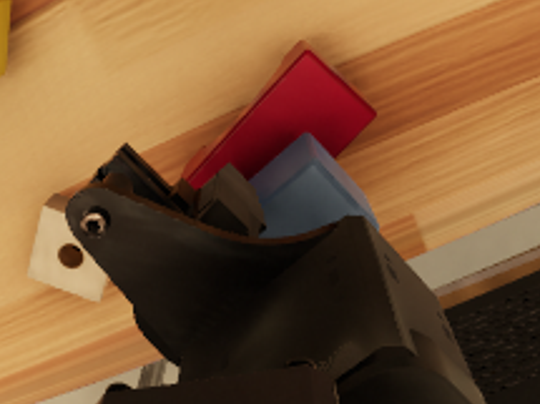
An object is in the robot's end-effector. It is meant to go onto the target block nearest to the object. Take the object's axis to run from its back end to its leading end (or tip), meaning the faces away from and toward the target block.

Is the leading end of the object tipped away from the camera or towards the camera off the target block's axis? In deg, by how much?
0°
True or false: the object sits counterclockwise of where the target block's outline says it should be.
False.
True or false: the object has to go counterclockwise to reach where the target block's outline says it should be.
True.
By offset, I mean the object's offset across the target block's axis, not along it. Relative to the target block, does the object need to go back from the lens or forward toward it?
Forward toward the lens, 21.5 mm.
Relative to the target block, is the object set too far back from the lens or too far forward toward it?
Too far back from the lens, 21.5 mm.
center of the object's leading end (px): (263, 224)
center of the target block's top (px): (273, 155)
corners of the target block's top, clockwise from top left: (306, 47), (380, 115), (244, 253), (171, 195)
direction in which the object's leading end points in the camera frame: [-0.04, -0.40, 0.92]
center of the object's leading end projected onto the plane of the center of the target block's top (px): (263, 221)
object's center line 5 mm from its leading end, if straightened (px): (262, 231)
